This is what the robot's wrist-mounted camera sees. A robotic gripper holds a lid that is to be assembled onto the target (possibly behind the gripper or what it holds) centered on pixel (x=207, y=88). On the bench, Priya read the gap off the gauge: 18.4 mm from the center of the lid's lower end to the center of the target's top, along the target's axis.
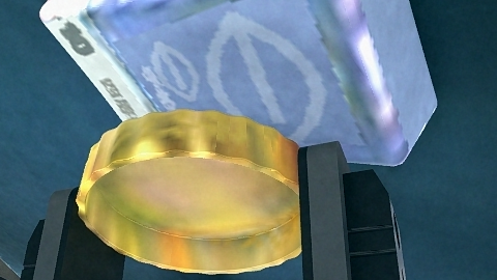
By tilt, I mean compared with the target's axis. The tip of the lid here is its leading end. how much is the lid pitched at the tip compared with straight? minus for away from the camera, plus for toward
-8°
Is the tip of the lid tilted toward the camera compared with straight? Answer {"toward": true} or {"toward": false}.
{"toward": false}
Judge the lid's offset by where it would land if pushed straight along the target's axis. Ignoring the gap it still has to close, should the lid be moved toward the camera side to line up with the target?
Yes
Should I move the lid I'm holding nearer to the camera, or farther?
I should move it nearer.
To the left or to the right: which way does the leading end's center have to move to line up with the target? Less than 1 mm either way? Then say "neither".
Left
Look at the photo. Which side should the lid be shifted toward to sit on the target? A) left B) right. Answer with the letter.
A
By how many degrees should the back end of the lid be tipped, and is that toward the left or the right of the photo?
18°, toward the left.
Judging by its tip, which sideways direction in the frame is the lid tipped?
Left
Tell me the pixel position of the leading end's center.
(200, 182)
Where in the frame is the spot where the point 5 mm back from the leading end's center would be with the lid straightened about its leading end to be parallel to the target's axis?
(190, 201)
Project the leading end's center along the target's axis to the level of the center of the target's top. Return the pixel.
(234, 118)
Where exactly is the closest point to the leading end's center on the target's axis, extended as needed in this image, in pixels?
(169, 153)
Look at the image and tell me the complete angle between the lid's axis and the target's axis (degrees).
20°
